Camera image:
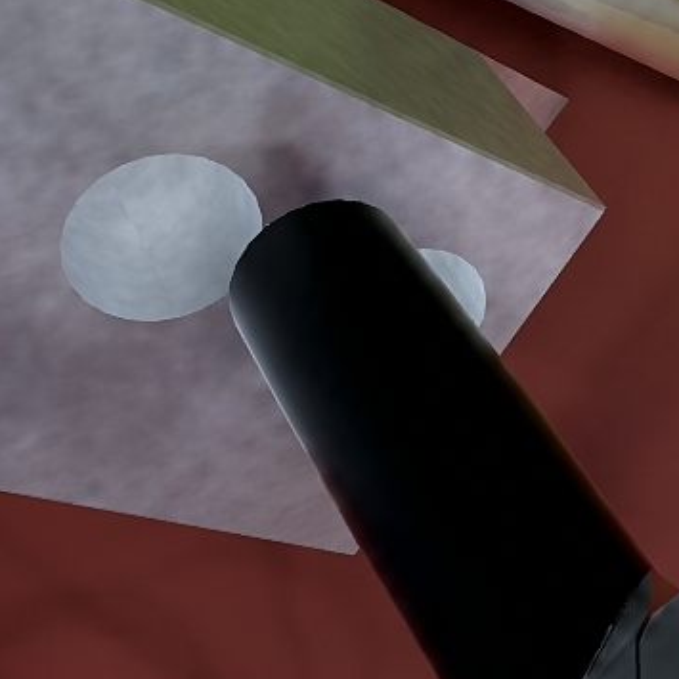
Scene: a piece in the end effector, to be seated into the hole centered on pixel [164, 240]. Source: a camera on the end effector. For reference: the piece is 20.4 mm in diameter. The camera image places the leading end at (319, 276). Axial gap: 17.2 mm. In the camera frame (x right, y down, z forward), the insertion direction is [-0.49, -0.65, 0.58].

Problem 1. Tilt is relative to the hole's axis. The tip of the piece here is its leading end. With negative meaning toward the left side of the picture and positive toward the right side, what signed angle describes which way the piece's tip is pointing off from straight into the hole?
-2°

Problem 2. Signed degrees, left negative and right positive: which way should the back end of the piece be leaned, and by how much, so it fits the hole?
-2°

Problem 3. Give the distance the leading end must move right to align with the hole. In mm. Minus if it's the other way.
-12

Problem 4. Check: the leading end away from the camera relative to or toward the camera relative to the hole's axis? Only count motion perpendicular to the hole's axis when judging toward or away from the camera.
Toward

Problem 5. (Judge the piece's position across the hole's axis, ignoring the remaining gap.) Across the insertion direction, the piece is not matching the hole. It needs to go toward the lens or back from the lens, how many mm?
Back from the lens, 1 mm.

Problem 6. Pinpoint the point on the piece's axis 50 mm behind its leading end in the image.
(538, 607)

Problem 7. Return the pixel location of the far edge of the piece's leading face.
(350, 339)

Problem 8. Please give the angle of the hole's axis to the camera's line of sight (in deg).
38°

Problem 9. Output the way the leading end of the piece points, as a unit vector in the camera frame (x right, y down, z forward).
[-0.51, -0.64, 0.57]

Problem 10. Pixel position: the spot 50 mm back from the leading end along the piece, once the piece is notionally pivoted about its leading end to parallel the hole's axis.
(524, 616)

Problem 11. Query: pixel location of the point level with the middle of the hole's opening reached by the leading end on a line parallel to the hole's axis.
(264, 186)
